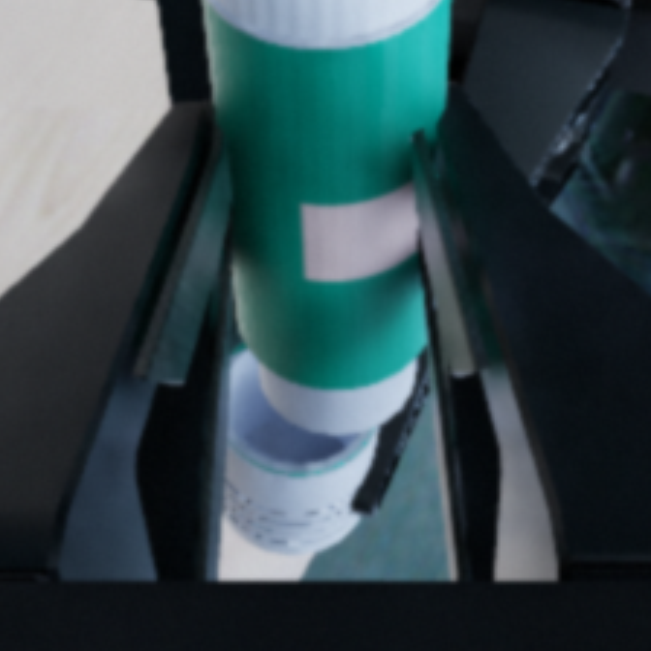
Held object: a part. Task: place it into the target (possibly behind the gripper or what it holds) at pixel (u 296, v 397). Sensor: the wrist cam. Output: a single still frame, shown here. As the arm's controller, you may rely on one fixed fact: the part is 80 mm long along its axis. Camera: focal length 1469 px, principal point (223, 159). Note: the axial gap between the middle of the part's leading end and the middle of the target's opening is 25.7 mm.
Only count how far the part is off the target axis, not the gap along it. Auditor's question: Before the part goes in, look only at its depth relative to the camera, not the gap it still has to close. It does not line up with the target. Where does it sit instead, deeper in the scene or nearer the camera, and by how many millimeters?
Nearer the camera, 9.3 mm

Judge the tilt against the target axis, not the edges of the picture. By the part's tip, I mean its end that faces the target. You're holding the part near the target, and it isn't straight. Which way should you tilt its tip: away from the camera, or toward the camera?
away

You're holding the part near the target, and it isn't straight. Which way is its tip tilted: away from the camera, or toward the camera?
toward

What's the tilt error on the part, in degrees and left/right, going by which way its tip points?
4.4° right

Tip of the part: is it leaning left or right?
Right.

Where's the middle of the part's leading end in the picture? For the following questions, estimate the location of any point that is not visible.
(337, 368)

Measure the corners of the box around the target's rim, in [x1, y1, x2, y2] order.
[222, 333, 370, 464]

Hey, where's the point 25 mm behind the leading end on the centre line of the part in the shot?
(333, 241)

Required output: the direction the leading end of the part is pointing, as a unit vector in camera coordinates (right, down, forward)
[0.07, 0.69, 0.72]

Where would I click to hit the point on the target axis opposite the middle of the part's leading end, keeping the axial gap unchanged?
(302, 303)

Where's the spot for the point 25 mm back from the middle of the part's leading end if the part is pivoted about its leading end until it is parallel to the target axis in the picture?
(348, 259)

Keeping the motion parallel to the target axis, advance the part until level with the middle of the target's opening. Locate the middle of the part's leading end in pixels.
(327, 459)
